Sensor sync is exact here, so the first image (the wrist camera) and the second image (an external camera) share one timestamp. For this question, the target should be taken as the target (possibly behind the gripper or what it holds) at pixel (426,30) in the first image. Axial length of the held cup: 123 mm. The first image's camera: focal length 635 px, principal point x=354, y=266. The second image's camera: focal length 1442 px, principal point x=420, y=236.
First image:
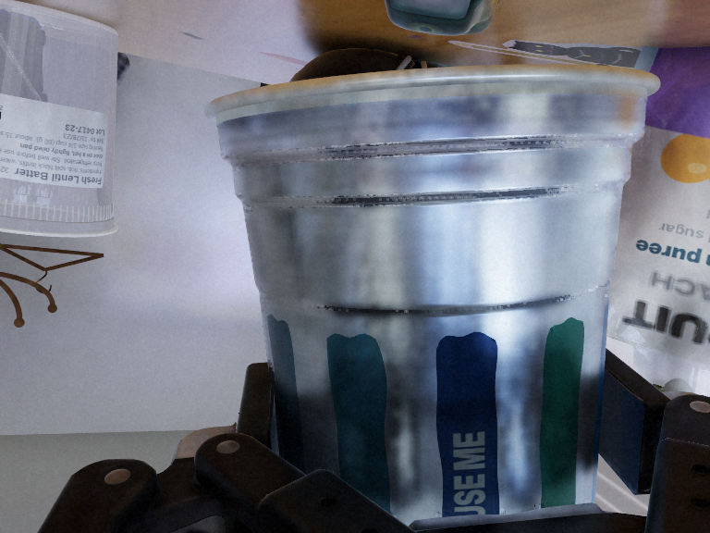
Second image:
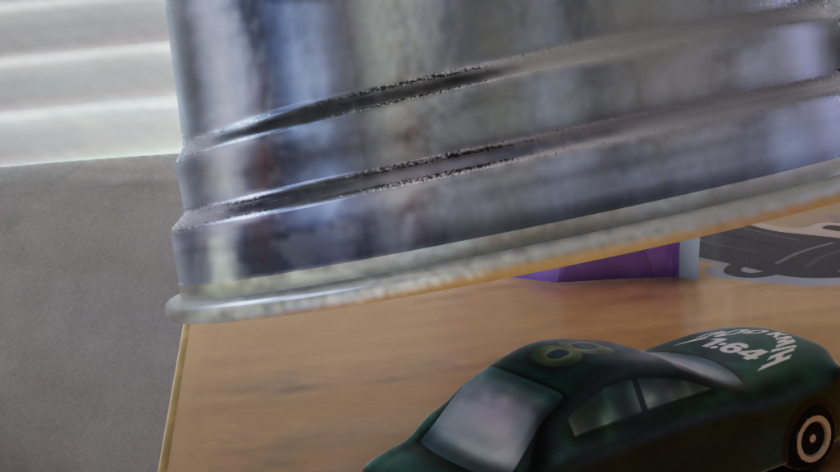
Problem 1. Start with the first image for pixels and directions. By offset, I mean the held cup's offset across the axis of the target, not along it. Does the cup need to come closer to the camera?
No.
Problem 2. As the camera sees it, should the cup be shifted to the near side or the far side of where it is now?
the far side
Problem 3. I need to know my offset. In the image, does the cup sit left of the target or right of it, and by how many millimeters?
Right of it, 2.2 mm
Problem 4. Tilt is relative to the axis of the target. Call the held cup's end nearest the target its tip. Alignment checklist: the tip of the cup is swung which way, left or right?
left
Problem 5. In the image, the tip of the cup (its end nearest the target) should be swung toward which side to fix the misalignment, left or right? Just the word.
right
